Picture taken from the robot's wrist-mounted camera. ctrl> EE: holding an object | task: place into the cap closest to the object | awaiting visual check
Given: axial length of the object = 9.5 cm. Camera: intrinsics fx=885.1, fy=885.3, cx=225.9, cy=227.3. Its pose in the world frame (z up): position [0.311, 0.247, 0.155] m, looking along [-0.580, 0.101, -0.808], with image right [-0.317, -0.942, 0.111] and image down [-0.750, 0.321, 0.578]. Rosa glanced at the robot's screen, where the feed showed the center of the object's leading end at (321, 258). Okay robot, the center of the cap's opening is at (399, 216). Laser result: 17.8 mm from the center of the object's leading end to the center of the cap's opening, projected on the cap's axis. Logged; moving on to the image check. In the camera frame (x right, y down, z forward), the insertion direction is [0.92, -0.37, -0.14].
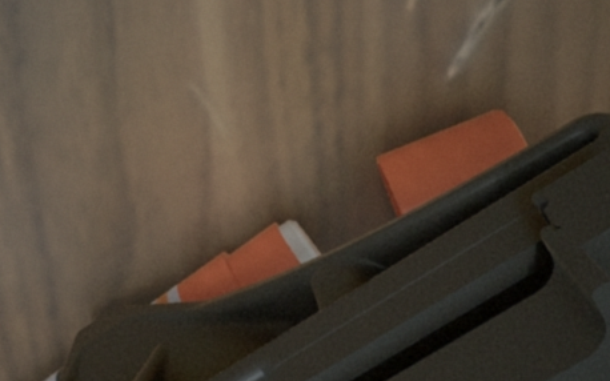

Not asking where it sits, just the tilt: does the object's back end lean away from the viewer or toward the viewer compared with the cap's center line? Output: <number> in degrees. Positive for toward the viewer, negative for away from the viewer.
0.7
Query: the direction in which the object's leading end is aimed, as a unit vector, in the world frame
[0.24, -0.96, -0.16]
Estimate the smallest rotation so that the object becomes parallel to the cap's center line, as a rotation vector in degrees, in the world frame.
[-9, -1, -10]
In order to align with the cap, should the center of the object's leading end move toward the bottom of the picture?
No
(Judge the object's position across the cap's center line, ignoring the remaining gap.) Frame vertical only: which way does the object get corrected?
Toward the top
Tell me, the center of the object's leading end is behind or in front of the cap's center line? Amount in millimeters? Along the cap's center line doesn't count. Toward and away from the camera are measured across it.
Can't tell exactly from this view: somewhere between 3.0 mm in front and 22.0 mm behind. A closer look or another angle would help.
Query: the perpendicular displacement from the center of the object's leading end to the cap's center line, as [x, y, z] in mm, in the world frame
[2.6, 0.2, 0.0]
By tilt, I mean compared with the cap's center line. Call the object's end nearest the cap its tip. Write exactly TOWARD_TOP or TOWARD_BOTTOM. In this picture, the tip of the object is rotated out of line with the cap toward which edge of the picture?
TOWARD_TOP
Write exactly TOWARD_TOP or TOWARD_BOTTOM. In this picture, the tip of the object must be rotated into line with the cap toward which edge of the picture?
TOWARD_BOTTOM
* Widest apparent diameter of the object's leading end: 101 px
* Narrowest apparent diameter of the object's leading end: 4 px
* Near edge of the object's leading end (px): (319, 259)
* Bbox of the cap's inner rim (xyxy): [378, 162, 422, 271]
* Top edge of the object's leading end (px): (292, 217)
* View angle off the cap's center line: 87.5°
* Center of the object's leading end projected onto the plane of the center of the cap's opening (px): (403, 226)
